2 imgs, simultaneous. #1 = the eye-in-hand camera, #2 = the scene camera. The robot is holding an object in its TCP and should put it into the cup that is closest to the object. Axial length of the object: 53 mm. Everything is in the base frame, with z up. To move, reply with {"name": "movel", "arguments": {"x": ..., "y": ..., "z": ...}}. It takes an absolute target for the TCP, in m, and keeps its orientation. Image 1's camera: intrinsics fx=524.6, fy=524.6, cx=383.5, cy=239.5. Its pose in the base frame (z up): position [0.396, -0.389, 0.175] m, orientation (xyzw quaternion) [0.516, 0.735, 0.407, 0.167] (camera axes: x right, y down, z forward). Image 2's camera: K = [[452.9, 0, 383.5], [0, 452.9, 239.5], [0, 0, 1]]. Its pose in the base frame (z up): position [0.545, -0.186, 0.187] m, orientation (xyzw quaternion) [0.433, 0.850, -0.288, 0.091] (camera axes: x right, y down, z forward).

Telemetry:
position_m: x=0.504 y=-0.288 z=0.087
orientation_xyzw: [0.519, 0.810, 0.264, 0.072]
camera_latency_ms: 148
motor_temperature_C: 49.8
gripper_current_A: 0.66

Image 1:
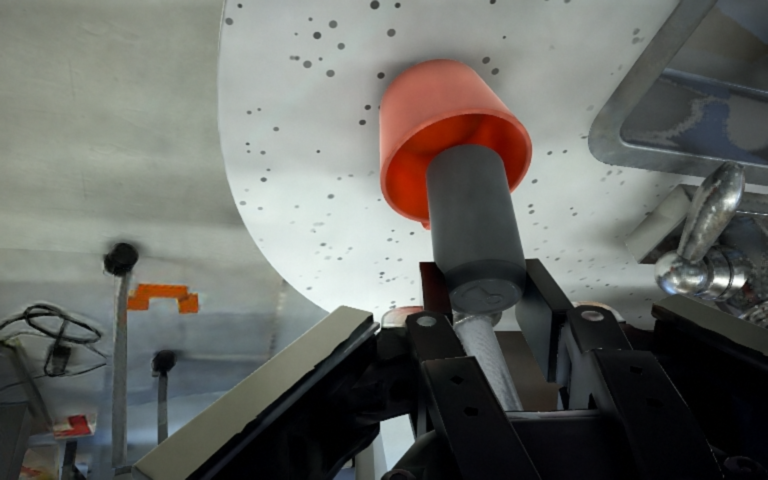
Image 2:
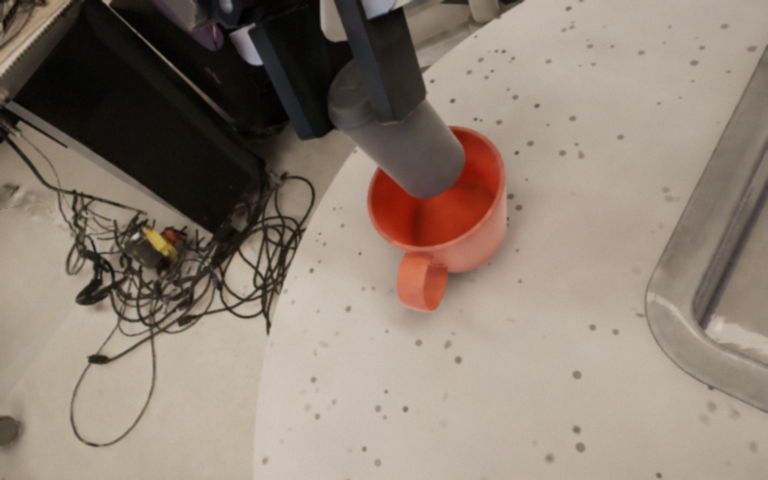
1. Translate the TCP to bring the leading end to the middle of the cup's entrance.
{"name": "movel", "arguments": {"x": 0.509, "y": -0.287, "z": 0.084}}
